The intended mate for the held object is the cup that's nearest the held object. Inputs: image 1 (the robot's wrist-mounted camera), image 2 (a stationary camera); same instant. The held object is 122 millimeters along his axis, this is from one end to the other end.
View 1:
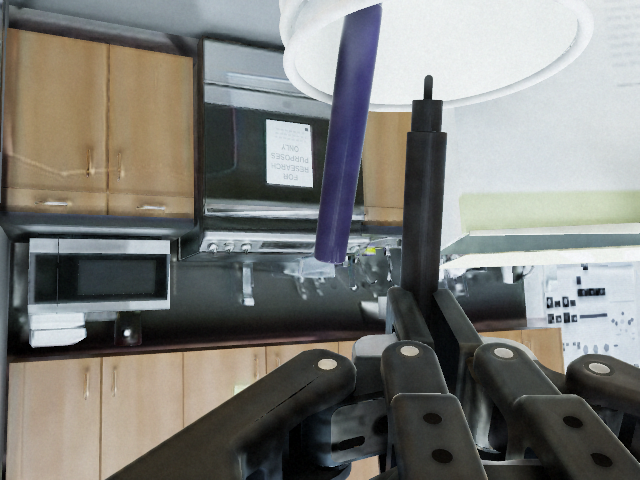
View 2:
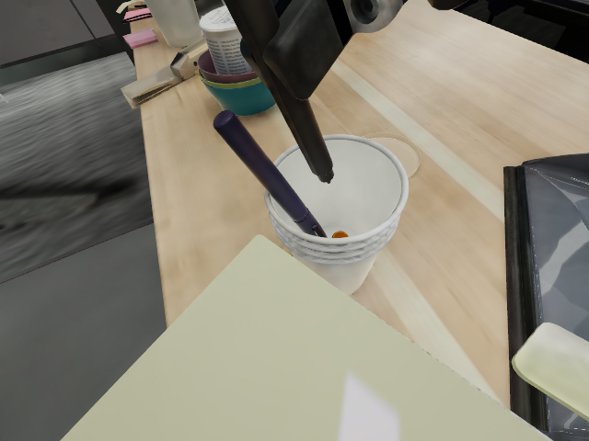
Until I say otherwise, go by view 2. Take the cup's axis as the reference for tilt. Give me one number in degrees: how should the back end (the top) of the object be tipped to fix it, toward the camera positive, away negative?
-10°
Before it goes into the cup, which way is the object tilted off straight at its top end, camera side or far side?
Camera side
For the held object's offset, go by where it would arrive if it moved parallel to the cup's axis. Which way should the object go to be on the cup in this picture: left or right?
right
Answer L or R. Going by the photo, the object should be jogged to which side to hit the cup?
R
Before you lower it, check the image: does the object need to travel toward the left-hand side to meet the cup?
No
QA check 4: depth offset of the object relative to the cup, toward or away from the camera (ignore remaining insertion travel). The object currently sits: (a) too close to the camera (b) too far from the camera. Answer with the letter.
a
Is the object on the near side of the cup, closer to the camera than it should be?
Yes
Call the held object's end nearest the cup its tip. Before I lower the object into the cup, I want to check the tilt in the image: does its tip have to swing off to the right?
No
